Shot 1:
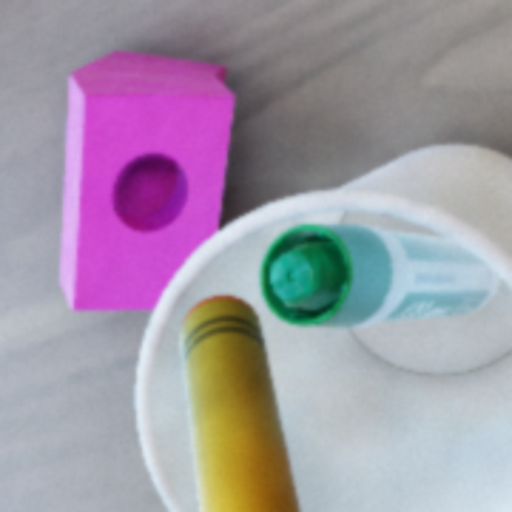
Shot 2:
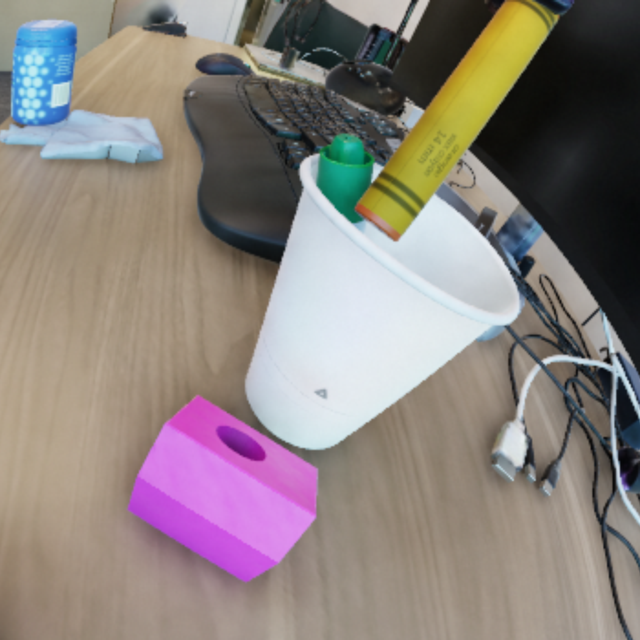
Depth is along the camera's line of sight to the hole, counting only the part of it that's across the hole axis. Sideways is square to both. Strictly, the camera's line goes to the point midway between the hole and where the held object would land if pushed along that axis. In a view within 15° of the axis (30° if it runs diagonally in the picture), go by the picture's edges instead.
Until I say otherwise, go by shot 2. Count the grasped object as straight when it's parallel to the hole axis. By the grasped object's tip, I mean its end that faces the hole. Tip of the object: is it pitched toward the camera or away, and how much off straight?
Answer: Away, 9°

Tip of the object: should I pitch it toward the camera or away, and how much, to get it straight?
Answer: Toward, 9°

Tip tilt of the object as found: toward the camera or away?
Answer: As found, the tip is tilted 9° away from the camera.

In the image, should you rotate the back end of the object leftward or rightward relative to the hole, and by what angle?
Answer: Leftward, 7°

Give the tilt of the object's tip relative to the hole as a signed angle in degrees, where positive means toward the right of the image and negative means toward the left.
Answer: -7°

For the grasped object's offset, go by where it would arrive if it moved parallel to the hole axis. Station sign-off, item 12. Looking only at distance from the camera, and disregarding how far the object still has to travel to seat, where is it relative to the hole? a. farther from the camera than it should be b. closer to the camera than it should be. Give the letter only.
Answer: b

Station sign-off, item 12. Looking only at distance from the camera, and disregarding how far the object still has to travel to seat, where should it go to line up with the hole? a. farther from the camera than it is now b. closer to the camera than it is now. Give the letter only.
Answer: a

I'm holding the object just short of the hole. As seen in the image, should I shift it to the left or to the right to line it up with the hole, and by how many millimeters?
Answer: To the left, 1 mm

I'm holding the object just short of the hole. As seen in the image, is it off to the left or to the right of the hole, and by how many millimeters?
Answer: To the right, 1 mm

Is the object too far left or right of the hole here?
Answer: right
